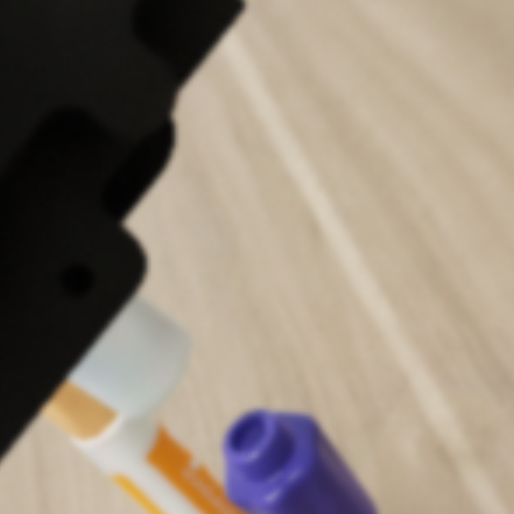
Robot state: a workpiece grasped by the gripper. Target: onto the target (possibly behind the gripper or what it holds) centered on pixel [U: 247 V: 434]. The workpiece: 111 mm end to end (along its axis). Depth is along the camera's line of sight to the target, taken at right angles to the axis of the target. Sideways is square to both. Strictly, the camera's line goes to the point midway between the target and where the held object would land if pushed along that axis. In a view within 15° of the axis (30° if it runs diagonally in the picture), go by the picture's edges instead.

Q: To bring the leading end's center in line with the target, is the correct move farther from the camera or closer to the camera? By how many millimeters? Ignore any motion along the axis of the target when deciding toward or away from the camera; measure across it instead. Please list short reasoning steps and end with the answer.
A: Leading end at (154, 370), target at (247, 434)
Gap along the axis ≈ 16.9 mm
Pushed straight on, it lands at (213, 430)
Its miss has a component of 26.8 px farther from the camera
Scale that way ≈ 3.82 px/mm
Offset = 26.8 / 3.82 = 7.0 mm
Answer: closer, 7.0 mm
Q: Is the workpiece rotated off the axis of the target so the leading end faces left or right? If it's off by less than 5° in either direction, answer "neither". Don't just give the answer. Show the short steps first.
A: Leading end at (154, 370)
10 mm back along its center line: (108, 339)
If it were straight, that would be at (117, 333)
The difference has a component of 10.7 px left
At about 6.33 px/mm, that's 10.7 / 6.33 = 1.7 mm
Its rear end leans asin(1.7 / 10) = 10° that way, so its leading end points right
Answer: right
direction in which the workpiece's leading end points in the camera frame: [0.73, 0.56, 0.40]
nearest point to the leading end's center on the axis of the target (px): (188, 372)
